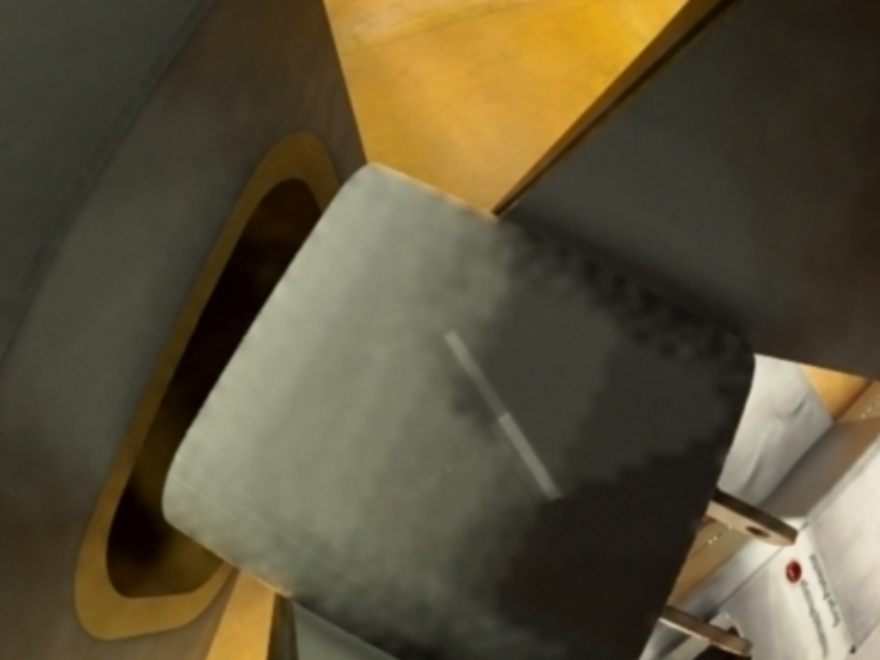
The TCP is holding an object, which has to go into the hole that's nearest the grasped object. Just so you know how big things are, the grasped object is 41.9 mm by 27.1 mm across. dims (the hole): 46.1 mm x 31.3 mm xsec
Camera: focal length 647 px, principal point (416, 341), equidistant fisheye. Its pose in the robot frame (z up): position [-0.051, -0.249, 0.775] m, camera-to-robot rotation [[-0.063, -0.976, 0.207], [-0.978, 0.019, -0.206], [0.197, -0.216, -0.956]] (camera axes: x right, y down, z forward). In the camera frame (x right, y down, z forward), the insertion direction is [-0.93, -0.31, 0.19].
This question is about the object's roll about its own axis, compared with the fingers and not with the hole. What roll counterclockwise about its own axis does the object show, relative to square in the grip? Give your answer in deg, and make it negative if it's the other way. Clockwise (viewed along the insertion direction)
-3

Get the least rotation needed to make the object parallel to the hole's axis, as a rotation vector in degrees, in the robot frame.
[-3, 4, 7]

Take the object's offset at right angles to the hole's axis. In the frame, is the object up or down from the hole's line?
It's up from the line in the frame.

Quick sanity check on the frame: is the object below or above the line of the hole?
Above

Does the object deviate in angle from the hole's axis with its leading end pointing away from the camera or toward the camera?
toward

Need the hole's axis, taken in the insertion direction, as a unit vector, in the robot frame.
[0.40, 0.87, -0.30]

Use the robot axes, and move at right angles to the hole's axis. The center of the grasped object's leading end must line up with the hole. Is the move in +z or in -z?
-z

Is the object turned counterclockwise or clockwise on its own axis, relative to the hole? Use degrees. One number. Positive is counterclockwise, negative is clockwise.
-1

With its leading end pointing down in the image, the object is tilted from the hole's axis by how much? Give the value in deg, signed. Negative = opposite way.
-8

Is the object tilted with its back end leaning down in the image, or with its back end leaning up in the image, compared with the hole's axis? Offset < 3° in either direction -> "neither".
down

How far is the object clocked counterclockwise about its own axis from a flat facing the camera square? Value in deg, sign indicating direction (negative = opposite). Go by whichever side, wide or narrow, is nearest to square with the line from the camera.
-9

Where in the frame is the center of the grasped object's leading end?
(291, 354)

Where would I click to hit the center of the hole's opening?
(241, 401)

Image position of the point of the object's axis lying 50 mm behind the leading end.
(713, 568)

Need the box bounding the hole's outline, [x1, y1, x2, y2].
[107, 181, 337, 597]

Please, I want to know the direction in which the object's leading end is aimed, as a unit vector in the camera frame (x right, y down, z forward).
[-0.88, -0.44, 0.16]

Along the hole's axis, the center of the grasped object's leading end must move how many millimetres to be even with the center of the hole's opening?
3.7 mm

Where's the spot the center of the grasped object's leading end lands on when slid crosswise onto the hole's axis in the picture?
(270, 413)

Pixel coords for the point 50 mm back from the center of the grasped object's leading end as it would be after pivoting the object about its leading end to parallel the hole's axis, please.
(746, 509)

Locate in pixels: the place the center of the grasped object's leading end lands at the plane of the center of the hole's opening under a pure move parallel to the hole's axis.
(260, 343)
